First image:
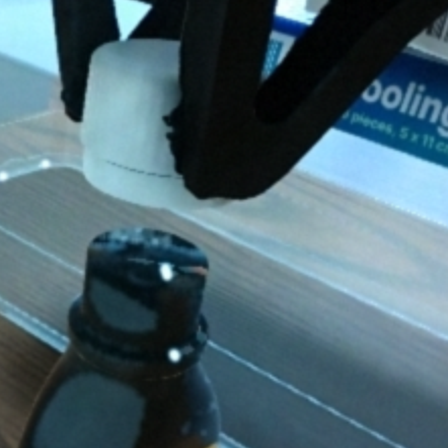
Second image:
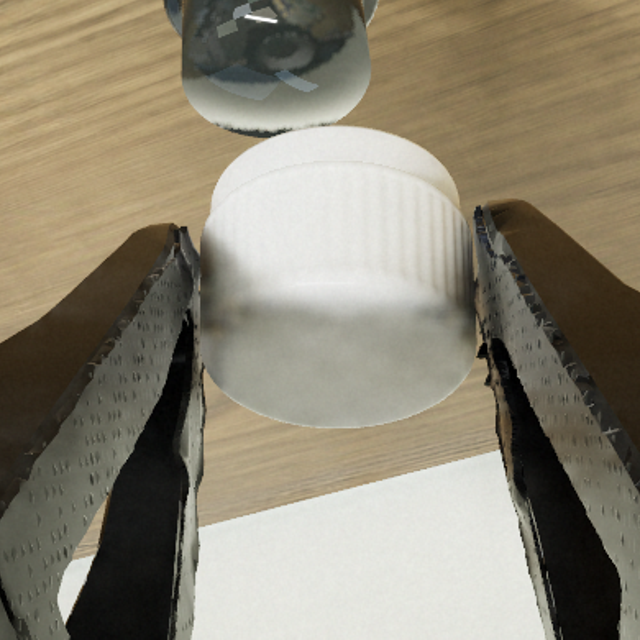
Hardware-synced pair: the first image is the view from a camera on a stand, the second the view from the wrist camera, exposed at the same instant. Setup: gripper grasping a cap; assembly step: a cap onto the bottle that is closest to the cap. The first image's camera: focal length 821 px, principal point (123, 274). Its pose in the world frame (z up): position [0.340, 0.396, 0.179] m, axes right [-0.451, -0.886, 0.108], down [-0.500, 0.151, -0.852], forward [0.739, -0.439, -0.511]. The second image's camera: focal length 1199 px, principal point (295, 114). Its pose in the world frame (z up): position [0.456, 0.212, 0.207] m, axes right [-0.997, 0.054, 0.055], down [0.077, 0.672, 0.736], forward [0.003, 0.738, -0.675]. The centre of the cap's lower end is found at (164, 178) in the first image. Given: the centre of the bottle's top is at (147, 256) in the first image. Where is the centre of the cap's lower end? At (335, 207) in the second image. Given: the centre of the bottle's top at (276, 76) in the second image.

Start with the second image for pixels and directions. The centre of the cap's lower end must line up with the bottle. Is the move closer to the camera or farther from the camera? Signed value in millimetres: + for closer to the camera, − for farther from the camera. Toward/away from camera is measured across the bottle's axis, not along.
2.7
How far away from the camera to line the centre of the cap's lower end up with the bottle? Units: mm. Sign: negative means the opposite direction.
-2.7
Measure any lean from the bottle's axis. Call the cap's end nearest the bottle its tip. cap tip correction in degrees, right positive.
-3
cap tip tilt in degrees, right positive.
3
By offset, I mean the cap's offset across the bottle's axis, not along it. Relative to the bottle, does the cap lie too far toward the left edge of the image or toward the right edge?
It lies too far toward the right edge.
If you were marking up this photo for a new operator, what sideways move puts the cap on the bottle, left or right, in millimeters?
Left, 5.8 mm
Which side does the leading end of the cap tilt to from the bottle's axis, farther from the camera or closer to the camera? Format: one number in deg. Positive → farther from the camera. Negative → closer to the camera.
1
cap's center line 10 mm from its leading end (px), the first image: (171, 123)
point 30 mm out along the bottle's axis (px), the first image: (168, 109)
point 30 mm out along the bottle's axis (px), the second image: (288, 271)
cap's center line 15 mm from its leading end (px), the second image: (337, 314)
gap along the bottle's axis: 19.6 mm
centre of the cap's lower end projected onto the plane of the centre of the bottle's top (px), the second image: (323, 87)
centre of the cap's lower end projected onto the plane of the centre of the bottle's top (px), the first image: (150, 273)
